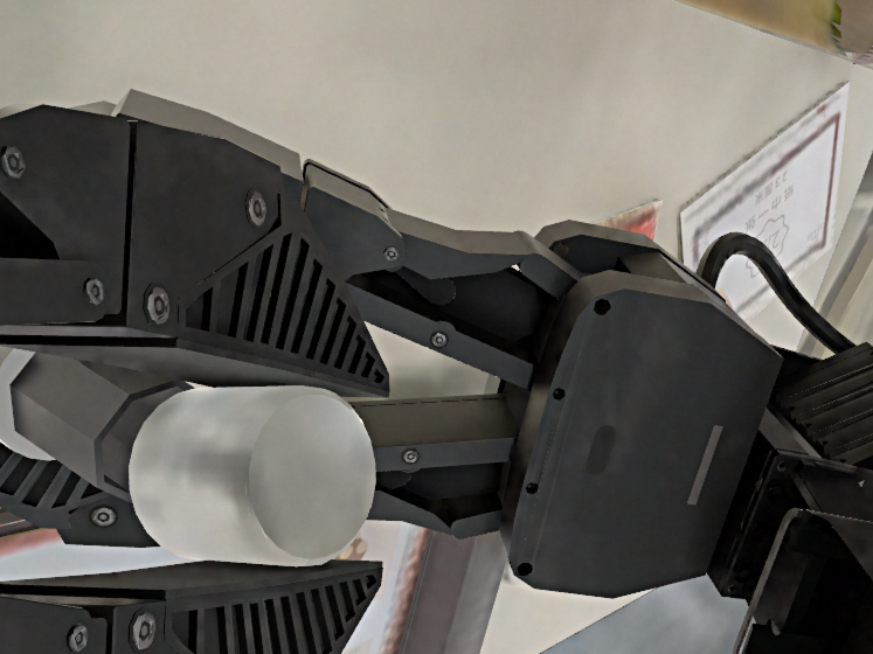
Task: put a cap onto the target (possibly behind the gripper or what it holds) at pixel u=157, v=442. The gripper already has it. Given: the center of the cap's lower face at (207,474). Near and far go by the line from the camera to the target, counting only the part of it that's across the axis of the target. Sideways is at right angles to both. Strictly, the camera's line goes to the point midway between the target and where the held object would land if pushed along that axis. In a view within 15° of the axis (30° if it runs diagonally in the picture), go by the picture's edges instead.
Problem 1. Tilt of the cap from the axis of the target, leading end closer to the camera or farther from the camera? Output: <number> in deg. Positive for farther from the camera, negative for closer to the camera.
15
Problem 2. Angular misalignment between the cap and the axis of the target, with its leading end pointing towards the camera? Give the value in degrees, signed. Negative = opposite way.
-15
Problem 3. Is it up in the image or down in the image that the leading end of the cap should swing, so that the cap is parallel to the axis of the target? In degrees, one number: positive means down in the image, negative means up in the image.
-21
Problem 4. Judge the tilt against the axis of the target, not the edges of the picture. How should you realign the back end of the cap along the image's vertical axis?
Tilt it down
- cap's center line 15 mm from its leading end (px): (269,475)
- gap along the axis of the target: 13 mm
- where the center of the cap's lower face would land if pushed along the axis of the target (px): (157,440)
